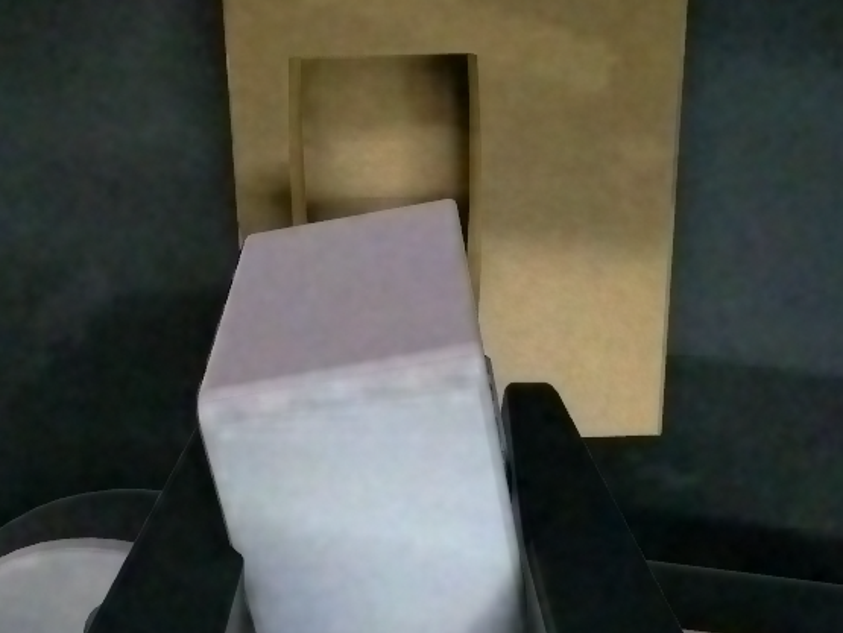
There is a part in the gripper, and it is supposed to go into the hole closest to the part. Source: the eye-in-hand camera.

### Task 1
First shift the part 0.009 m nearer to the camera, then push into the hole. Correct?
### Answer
No. Twist the part 9.2° clockwise, as seen from its back end. Then make that move, and push it straight in.

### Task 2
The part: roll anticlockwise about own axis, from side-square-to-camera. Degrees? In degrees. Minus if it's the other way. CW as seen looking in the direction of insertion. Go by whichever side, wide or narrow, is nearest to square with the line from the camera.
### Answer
+10.2
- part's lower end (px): [385, 377]
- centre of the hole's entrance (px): [387, 210]
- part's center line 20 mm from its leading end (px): [386, 503]
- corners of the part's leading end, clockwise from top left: [246, 229], [454, 192], [512, 511], [322, 545]
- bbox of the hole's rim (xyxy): [284, 53, 481, 354]
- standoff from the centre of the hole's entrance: 0.021 m
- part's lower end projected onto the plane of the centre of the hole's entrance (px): [385, 281]
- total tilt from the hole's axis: 1.3°
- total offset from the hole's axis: 0.009 m
